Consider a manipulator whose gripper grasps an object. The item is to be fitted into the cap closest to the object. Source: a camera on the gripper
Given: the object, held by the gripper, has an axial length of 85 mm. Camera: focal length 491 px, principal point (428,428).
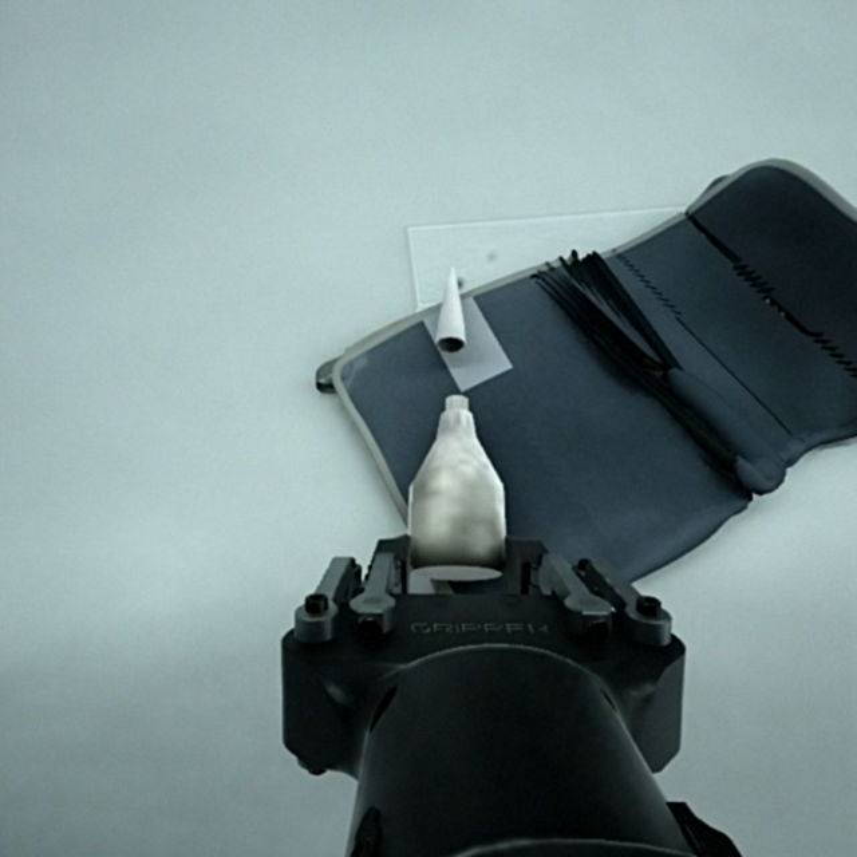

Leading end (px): (456,400)
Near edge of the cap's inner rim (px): (450,337)
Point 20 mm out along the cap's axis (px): (450,377)
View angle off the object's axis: 61°
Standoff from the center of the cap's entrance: 0.0331 m
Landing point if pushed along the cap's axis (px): (457,344)
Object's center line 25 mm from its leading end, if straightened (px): (456,446)
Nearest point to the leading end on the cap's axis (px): (449,400)

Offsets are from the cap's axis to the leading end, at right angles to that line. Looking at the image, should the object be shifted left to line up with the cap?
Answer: Yes

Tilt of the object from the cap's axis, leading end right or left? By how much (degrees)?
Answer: 0°

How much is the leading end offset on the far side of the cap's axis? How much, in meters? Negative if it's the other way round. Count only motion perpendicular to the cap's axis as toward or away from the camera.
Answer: -0.0003
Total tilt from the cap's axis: 2°
